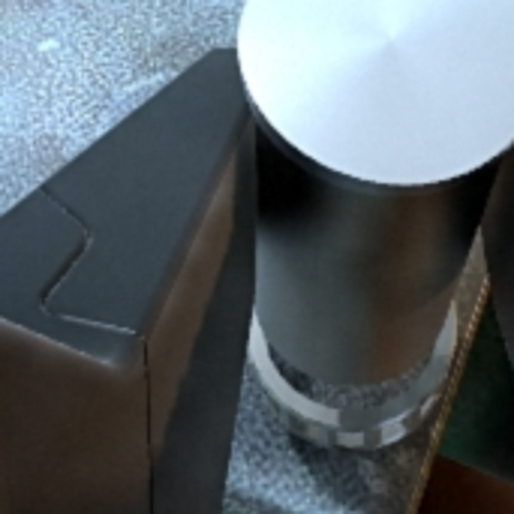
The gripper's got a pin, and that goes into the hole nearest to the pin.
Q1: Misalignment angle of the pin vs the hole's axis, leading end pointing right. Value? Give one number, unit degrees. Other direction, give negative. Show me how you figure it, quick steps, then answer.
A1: Leading end at (349, 288)
30 mm back along its center line: (373, 147)
If it were straight, that would be at (349, 177)
The difference has a component of 25.3 px right
At about 12.5 px/mm, that's 25.3 / 12.5 = 2.0 mm
Its rear end leans asin(2.0 / 30) = 4° that way, so its leading end points left
Answer: -4
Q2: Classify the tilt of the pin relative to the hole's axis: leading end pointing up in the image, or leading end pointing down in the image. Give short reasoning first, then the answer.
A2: Leading end at (349, 288)
30 mm back along its center line: (373, 147)
If it were straight, that would be at (349, 177)
The difference has a component of 30.9 px up in the image
At about 11.72 px/mm, that's 30.9 / 11.72 = 2.6 mm
Its rear end leans asin(2.6 / 30) = 5° that way, so its leading end points down in the image
Answer: down
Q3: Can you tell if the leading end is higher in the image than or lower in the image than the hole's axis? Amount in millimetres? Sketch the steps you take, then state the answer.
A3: Leading end at (349, 288), hole at (349, 318)
Gap along the axis ≈ 20.3 mm
Pushed straight in, it lands at (350, 340)
Its miss has a component of 22.7 px down in the image
Scale that way ≈ 8.78 px/mm
Offset = 22.7 / 8.78 = 2.6 mm
Answer: 2.6 mm lower
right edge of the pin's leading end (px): (448, 289)
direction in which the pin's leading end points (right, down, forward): [-0.02, 0.60, 0.80]
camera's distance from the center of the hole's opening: 14.8 cm
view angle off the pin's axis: 22 degrees
